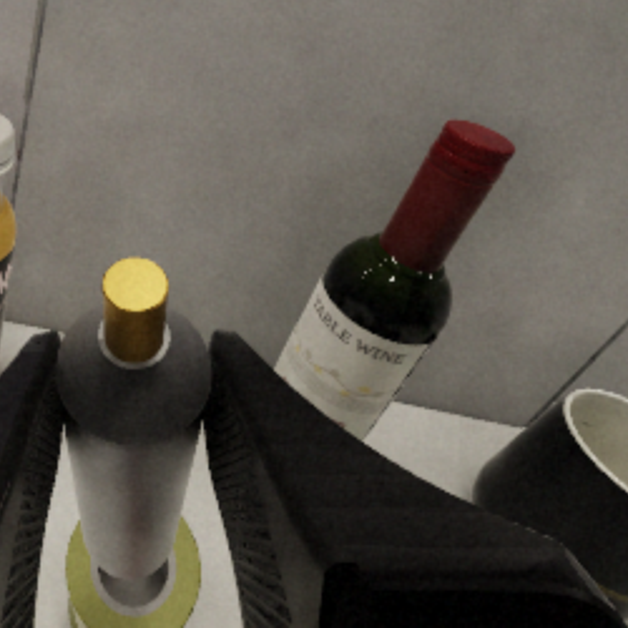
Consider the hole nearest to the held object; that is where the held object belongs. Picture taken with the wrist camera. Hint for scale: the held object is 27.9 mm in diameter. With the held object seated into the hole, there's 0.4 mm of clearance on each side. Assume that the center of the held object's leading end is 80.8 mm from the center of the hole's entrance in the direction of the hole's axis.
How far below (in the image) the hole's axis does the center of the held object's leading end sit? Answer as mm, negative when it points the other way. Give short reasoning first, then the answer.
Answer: Leading end at (128, 524), hole at (133, 563)
Gap along the axis ≈ 80.8 mm
Pushed straight in, it lands at (124, 583)
Its miss has a component of 19.6 px down in the image
Scale that way ≈ 2.97 px/mm
Offset = 19.6 / 2.97 = 6.6 mm
Answer: 6.6
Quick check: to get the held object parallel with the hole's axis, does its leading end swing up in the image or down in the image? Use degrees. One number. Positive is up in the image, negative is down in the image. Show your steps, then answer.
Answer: Leading end at (128, 524)
50 mm back along its center line: (130, 463)
If it were straight, that would be at (133, 464)
The difference has a component of 0.8 px up in the image
At about 4.44 px/mm, that's 0.8 / 4.44 = 0.2 mm
Its rear end leans asin(0.2 / 50) = 0° that way
Answer: 0
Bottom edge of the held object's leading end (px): (130, 580)
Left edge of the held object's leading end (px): (81, 524)
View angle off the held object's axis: 14 degrees
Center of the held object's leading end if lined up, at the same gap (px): (139, 500)
